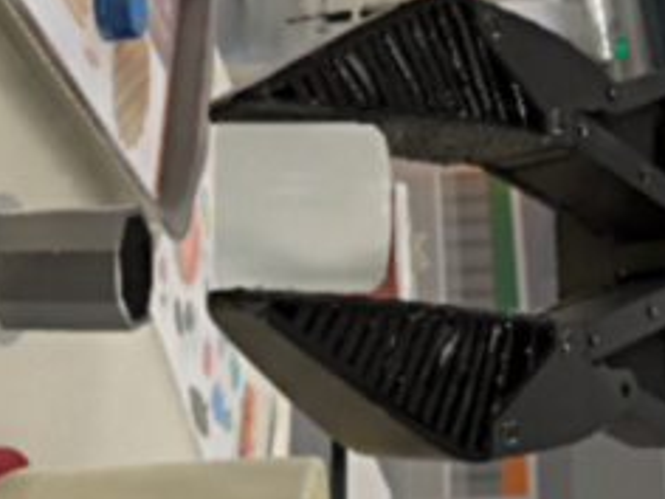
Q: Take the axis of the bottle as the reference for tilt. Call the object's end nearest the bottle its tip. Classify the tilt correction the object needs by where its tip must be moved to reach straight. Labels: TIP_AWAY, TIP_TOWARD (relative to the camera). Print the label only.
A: TIP_AWAY

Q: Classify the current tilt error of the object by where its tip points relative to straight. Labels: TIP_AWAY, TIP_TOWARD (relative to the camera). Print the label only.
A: TIP_TOWARD

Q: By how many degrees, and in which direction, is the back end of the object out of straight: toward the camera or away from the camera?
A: 13°, away from the camera

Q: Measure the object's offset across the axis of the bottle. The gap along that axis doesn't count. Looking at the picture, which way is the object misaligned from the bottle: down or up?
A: Up

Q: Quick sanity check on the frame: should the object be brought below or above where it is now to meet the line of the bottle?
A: Below

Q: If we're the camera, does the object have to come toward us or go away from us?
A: away from us

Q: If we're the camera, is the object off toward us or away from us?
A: toward us

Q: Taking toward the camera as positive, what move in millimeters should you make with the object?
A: -3.3 mm

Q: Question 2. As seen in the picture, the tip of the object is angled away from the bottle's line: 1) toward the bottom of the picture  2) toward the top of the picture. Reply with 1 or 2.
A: 2

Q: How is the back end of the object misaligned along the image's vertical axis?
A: Tilted down
